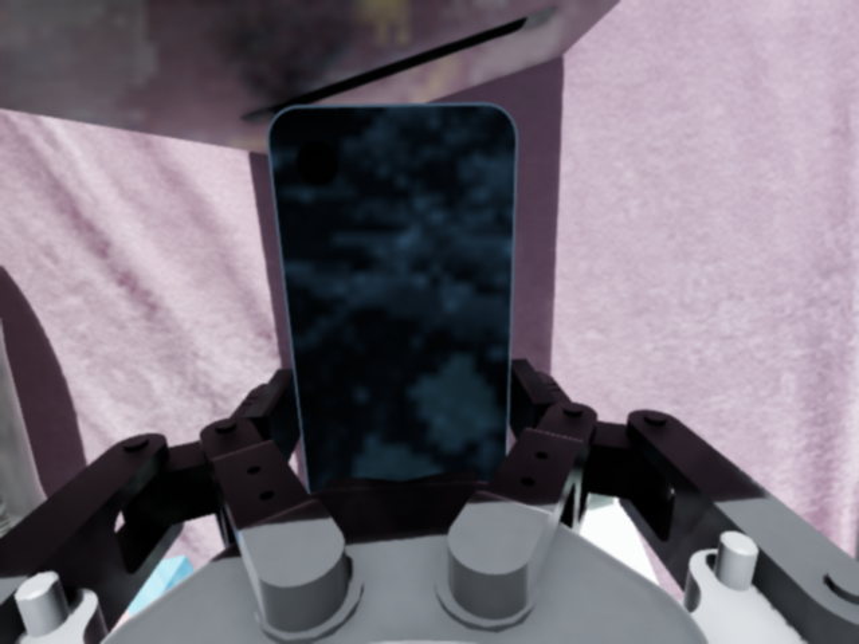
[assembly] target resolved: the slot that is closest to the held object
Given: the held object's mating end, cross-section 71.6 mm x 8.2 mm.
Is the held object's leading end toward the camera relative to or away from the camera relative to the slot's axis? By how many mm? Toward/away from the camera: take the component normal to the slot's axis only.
Away, 1.6 mm

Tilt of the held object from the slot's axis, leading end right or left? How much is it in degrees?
Right, 16 deg

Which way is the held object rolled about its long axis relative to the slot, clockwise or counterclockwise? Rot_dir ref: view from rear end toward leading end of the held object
Clockwise

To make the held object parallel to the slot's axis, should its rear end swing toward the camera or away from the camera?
Away

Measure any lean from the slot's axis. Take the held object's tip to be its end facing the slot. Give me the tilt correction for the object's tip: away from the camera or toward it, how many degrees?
Toward the camera, 2°
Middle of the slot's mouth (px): (394, 68)
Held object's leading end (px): (391, 105)
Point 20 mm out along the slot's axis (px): (416, 143)
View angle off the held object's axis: 80 deg
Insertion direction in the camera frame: [-0.30, -0.91, -0.29]
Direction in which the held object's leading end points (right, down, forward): [-0.03, -0.96, -0.28]
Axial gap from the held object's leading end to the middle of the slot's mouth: 8.2 mm
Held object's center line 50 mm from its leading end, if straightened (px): (442, 270)
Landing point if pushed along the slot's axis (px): (382, 74)
